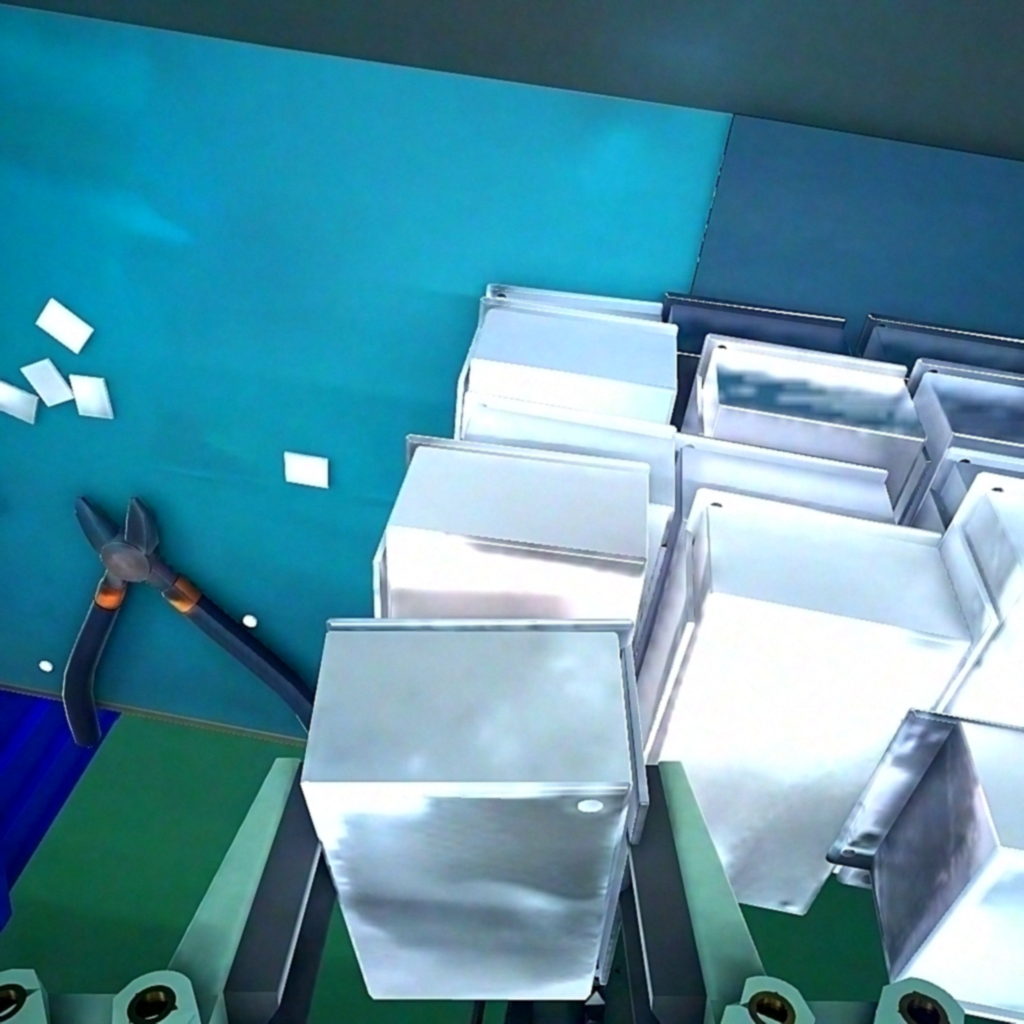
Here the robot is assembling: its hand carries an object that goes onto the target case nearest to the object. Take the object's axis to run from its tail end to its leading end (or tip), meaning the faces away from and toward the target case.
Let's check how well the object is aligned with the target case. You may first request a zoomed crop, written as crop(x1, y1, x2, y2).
crop(230, 414, 840, 1024)
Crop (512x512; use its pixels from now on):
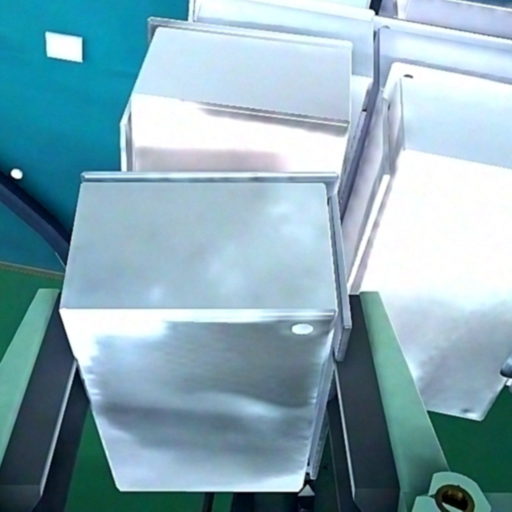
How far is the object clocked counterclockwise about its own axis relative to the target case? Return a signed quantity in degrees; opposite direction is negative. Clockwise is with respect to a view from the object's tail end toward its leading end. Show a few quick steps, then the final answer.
Across its leading end, its midline runs from (109, 298) to (319, 299)
Matched to the target case, that would run from (108, 296) to (318, 301)
So it's rolled about 2° counterclockwise
So: +2
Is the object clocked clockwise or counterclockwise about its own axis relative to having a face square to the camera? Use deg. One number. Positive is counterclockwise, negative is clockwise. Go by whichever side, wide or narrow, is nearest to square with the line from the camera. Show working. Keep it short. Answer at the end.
Across its leading end, its midline runs from (109, 298) to (319, 299)
Square to the camera, that would run from (108, 297) to (319, 300)
So it's rolled about 2° counterclockwise
So: +2
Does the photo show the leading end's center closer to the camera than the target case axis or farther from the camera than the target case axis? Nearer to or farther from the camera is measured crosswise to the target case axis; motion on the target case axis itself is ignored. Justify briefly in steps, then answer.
Leading end at (214, 299), target case at (220, 256)
Gap along the axis ≈ 12.0 mm
Pushed straight on, it lands at (221, 262)
Its miss has a component of 6.0 px farther from the camera
Scale that way ≈ 2.44 px/mm
Offset = 6.0 / 2.44 = 2.5 mm
So: Farther
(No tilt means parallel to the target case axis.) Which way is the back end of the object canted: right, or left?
It's canted right.
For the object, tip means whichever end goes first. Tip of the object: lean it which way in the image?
Right
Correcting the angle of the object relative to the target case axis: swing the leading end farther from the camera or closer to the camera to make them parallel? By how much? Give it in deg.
8 deg farther
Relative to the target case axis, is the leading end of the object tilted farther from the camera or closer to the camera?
Closer
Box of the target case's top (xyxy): [114, 96, 348, 377]
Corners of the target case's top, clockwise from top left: (114, 96), (348, 127), (300, 377), (127, 350)
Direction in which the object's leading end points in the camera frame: [0.00, -0.72, 0.70]
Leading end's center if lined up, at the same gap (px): (212, 292)
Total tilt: 12 deg
